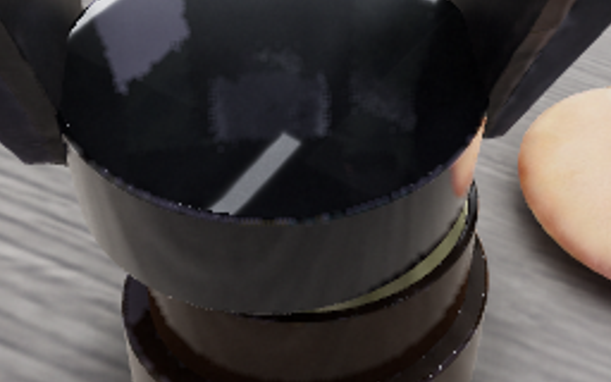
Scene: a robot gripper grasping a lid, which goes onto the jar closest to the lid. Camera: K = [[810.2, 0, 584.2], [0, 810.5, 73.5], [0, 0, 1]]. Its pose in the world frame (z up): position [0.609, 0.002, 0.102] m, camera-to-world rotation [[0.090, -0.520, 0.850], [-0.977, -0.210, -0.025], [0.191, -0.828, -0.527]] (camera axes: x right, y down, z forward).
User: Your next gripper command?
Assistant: Tilt the lid's tail end 9° away from the camera, pivoting on its lower end. Shift the lid 3.5 mm right and 2.6 mm towards the camera. Then slide it straight on.

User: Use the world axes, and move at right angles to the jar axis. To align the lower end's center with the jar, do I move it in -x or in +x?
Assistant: -x

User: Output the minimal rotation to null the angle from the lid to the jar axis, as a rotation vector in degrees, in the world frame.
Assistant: [-3, 9, 0]

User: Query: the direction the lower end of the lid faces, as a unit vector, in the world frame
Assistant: [0.15, 0.06, -0.99]

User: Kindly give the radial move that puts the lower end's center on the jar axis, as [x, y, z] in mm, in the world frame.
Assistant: [-1.2, -4.2, 0.0]
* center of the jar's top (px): (319, 193)
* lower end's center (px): (290, 151)
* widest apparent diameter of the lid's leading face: 396 px
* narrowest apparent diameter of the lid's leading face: 281 px
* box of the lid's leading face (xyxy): [78, 32, 472, 314]
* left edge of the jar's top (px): (138, 199)
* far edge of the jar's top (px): (318, 99)
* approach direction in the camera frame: [-0.19, 0.83, 0.53]
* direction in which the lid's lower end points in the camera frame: [-0.23, 0.73, 0.65]
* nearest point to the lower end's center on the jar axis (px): (320, 164)
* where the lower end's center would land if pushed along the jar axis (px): (290, 180)
